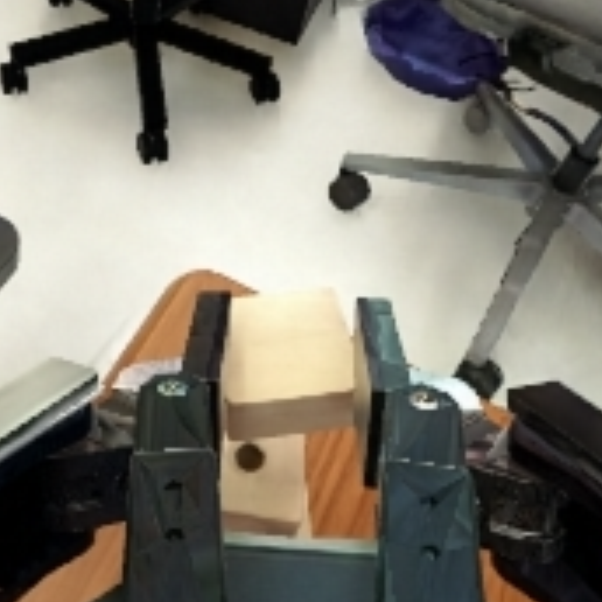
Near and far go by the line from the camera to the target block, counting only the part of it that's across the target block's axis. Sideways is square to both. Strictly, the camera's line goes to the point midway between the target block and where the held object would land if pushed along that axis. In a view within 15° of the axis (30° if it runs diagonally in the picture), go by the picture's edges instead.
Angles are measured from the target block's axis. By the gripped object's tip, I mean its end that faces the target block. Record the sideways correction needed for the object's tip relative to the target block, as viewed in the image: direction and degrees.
Left, 11°

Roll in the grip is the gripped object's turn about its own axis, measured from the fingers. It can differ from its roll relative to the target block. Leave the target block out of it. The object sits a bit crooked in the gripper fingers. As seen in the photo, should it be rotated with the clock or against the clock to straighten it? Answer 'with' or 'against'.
with

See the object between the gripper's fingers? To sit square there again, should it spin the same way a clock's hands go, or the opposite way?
It should spin the same way as a clock's hands, by 12°.

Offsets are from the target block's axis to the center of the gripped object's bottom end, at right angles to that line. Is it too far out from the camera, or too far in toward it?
Too far out from the camera, 2 mm.

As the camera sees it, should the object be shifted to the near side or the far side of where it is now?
the near side

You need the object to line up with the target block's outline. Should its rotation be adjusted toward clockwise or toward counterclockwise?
It should be adjusted toward clockwise.

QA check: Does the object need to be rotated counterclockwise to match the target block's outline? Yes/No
No
